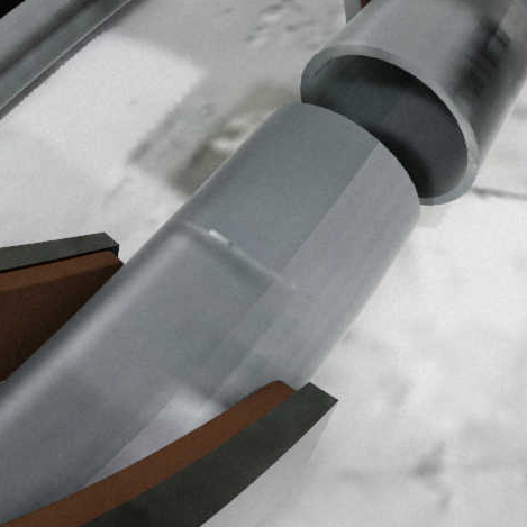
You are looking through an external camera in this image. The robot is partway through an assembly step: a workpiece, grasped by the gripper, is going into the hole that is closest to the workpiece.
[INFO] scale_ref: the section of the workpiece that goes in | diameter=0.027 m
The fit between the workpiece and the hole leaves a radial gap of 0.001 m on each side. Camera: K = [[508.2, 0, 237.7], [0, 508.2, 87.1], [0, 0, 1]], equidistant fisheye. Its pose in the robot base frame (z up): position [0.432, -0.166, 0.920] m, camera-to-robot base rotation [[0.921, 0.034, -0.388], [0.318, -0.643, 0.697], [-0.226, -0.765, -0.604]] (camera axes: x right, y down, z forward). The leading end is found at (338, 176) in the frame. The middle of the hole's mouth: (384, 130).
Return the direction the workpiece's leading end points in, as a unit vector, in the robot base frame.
[0.38, 0.92, 0.02]
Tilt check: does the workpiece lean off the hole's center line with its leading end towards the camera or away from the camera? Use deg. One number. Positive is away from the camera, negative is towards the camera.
0
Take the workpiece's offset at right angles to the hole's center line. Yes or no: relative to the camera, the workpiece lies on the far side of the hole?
No
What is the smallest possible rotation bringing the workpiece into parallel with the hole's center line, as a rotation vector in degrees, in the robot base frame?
[0, 0, 0]
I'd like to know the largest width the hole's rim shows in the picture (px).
182
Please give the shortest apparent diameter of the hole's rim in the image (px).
111
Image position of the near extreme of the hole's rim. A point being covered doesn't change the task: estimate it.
(423, 79)
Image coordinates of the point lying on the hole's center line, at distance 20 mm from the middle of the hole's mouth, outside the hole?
(312, 221)
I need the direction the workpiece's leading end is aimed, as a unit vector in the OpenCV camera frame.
[0.64, -0.60, 0.48]
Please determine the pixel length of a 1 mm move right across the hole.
6.2
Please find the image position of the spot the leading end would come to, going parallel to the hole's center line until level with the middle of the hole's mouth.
(381, 121)
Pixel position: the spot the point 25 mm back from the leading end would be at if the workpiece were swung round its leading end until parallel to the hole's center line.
(224, 308)
